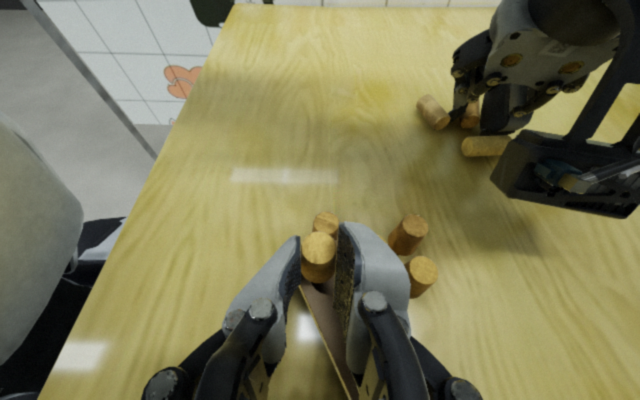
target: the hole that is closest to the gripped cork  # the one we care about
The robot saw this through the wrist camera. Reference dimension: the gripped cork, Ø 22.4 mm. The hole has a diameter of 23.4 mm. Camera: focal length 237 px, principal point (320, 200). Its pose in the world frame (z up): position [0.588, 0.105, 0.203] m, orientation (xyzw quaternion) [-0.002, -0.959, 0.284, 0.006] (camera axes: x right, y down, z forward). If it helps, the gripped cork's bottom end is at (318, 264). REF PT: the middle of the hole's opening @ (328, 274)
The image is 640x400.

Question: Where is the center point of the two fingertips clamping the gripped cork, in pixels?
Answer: (318, 239)
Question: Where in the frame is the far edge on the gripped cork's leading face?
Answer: (319, 247)
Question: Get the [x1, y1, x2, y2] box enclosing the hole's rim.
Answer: [309, 255, 347, 294]
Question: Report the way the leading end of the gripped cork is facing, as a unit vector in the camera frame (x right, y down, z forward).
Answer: [-0.02, 0.53, 0.85]
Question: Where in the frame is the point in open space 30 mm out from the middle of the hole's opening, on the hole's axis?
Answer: (331, 257)
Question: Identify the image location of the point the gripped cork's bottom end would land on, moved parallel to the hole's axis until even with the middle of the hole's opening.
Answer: (318, 265)
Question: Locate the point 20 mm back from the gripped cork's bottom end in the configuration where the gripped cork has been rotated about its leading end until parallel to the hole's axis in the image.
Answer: (318, 253)
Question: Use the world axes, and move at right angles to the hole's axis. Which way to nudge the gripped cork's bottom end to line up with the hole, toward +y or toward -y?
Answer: +y
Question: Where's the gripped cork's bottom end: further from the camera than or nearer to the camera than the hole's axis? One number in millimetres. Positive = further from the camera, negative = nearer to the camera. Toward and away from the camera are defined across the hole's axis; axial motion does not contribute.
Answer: 4.7
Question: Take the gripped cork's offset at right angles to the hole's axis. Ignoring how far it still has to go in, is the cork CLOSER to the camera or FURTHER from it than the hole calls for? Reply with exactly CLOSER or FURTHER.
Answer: FURTHER
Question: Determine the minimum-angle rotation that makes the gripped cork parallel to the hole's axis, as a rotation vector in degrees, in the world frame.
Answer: [1, 1, 0]
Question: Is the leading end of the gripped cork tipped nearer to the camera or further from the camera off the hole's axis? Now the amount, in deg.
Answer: 1° further
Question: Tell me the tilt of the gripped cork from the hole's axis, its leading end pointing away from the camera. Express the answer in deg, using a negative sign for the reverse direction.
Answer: 1
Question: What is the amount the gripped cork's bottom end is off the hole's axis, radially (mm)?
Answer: 8.4
